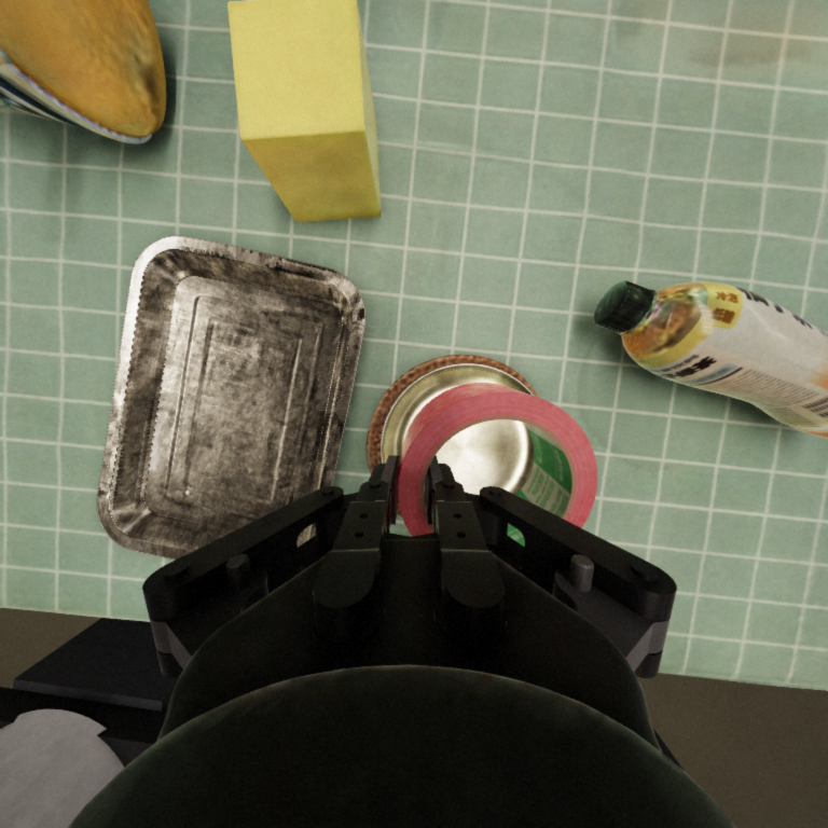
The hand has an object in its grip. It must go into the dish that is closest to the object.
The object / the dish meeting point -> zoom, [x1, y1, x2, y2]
[310, 330, 600, 620]
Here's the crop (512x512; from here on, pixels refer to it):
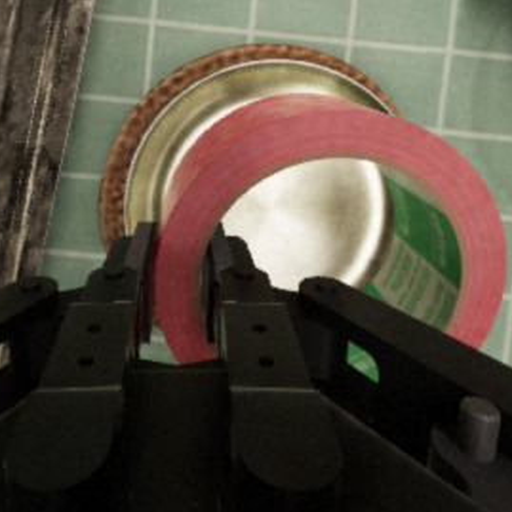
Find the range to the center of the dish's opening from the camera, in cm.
21.4 cm
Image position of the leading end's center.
(294, 227)
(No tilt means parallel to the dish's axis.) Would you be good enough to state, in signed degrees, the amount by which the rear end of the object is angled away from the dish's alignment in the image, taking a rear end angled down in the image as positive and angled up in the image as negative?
+10°
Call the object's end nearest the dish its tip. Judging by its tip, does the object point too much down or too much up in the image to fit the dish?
up
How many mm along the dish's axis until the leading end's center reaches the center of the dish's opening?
Can't tell exactly from this far: probably 25 to 48 mm. A closer look would settle it.
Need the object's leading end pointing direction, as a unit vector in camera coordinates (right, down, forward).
[0.00, -0.22, 0.97]
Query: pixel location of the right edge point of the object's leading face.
(429, 227)
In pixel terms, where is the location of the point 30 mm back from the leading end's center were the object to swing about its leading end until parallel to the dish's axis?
(317, 249)
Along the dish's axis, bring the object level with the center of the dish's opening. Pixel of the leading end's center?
(276, 210)
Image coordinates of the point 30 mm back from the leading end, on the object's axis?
(317, 265)
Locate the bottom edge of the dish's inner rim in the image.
(274, 356)
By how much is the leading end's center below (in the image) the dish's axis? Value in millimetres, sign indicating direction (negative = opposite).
-1.3
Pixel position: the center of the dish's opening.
(276, 213)
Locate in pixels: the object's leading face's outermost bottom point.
(287, 346)
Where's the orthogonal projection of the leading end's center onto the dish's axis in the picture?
(293, 231)
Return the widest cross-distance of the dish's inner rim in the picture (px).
294 px
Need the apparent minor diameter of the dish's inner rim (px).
289 px
